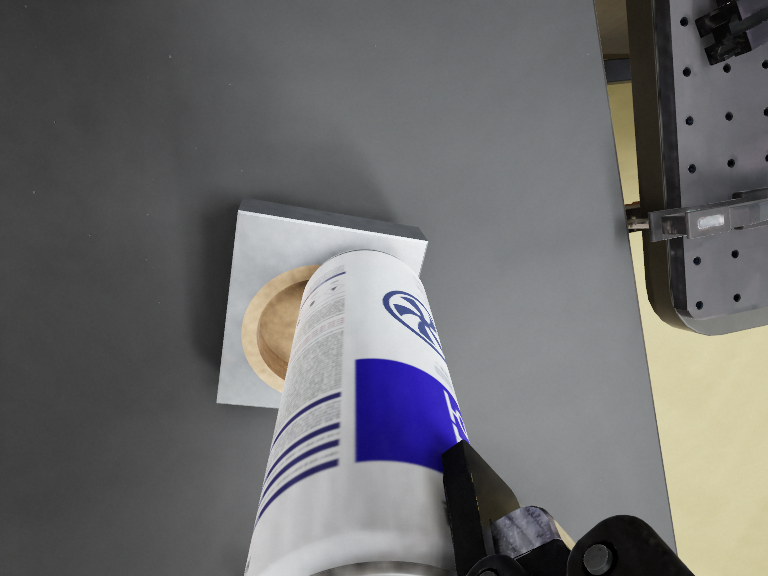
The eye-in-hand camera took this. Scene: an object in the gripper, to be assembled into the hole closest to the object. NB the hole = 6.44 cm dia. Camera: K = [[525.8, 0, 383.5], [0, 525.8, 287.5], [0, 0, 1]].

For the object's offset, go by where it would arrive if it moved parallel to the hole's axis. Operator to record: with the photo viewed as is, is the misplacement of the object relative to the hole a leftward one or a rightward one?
Rightward
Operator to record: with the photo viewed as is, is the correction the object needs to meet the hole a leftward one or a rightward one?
Leftward
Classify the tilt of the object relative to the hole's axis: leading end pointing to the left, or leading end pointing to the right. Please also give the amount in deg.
Right, 5°
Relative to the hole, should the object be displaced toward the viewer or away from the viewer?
Away from the viewer
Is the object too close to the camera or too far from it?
Too close
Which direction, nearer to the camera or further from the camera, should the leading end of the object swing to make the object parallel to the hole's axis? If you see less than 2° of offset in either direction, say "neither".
neither
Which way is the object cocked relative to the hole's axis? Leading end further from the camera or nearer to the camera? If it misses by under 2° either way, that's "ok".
ok
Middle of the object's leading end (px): (364, 304)
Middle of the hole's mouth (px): (319, 336)
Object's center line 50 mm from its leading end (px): (366, 358)
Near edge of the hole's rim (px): (309, 279)
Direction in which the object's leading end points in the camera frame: [-0.05, -0.41, 0.91]
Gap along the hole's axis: 11.2 mm
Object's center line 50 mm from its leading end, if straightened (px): (377, 356)
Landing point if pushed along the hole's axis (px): (362, 294)
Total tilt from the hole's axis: 5°
